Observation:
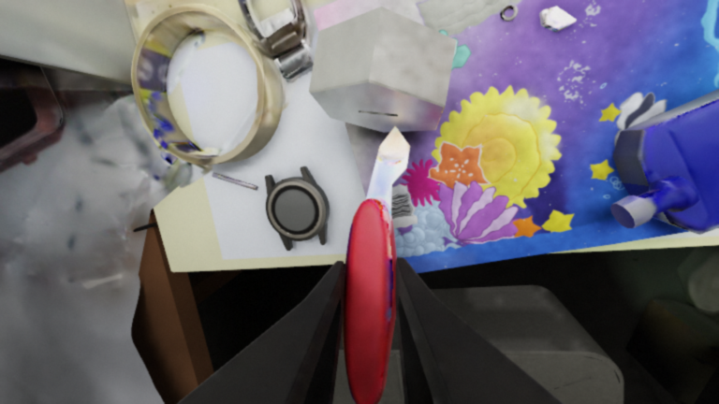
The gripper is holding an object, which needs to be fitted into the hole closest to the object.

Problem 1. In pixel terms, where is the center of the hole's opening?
(377, 113)

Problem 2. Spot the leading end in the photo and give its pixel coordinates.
(395, 126)

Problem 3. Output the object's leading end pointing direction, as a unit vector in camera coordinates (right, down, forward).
[0.09, -1.00, -0.01]

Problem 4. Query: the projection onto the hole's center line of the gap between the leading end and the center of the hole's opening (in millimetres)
1 mm

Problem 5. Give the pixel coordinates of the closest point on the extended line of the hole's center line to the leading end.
(377, 116)

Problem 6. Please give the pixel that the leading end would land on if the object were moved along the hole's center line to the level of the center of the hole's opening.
(396, 123)

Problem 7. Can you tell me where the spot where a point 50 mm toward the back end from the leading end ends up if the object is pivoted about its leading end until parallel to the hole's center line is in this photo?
(375, 243)

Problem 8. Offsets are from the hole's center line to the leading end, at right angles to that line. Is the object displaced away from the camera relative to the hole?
Yes

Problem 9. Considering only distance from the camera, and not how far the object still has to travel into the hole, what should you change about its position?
Move it closer to the camera

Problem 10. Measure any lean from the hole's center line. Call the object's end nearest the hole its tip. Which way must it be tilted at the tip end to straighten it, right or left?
right

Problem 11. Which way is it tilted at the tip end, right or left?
left
